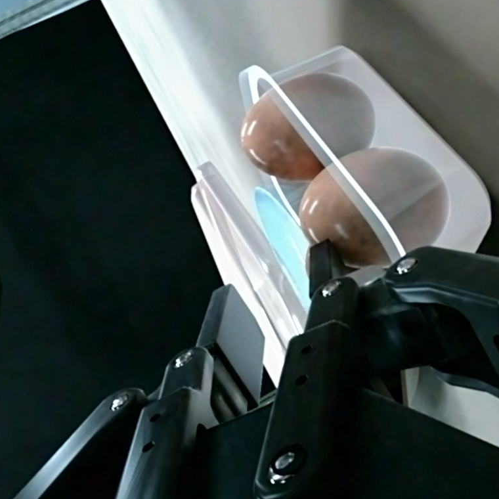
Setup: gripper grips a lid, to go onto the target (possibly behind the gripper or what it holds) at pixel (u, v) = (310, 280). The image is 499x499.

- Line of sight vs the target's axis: 81°

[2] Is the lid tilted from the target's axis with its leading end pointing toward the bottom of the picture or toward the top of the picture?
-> Down

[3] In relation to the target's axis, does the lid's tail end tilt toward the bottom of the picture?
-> No
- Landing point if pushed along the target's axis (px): (311, 281)
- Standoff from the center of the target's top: 16 mm
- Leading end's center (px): (275, 302)

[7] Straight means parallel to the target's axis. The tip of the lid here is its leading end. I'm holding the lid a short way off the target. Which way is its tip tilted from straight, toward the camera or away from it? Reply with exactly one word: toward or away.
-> away

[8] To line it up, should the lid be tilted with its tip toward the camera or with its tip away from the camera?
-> Tilt it 3° with its tip toward the camera.
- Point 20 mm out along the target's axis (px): (267, 305)
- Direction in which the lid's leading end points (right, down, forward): [0.90, -0.41, 0.13]
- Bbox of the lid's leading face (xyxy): [197, 143, 364, 484]
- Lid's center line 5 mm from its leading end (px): (264, 307)

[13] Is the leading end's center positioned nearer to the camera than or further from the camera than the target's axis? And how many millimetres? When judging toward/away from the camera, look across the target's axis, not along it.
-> Unclear from this view: probably between 7 mm nearer and 5 mm further. I'd look again from closer, or from another side.
